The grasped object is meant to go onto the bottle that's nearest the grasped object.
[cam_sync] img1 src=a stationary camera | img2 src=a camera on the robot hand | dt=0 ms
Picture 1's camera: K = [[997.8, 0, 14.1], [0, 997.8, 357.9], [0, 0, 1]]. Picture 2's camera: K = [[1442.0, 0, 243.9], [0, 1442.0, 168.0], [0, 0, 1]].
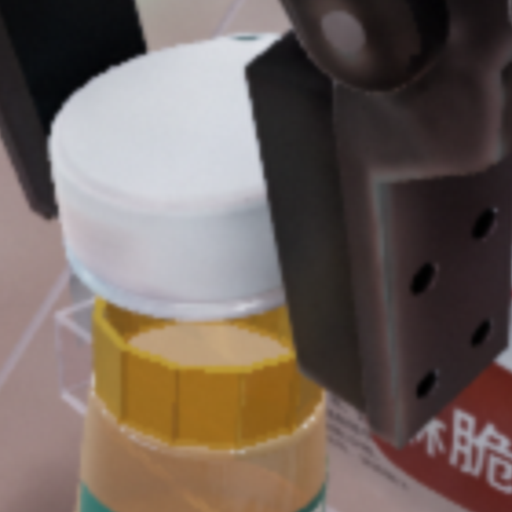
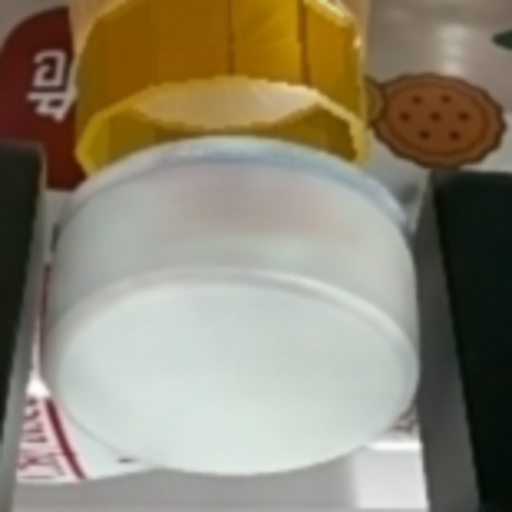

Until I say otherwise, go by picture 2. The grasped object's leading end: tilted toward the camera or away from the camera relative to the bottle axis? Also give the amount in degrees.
12° away
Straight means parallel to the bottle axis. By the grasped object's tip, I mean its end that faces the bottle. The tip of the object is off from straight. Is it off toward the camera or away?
away
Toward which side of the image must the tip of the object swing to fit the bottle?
Left
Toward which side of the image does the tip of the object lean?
Right
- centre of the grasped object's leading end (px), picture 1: [210, 224]
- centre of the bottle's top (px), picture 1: [210, 305]
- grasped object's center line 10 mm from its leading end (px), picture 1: [205, 161]
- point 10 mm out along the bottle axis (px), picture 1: [214, 241]
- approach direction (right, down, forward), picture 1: [0.06, 0.83, 0.56]
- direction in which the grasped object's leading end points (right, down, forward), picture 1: [0.19, 0.71, 0.67]
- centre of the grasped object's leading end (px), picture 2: [232, 252]
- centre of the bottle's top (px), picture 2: [223, 155]
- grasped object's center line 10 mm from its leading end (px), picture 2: [231, 329]
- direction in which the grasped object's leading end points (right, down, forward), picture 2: [0.01, -0.76, 0.65]
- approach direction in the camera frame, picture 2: [-0.03, -0.88, 0.48]
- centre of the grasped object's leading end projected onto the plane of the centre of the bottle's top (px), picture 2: [230, 154]
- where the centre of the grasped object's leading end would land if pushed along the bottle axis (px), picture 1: [205, 303]
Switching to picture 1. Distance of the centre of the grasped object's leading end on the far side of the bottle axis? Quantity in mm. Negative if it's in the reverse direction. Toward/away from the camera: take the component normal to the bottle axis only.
0
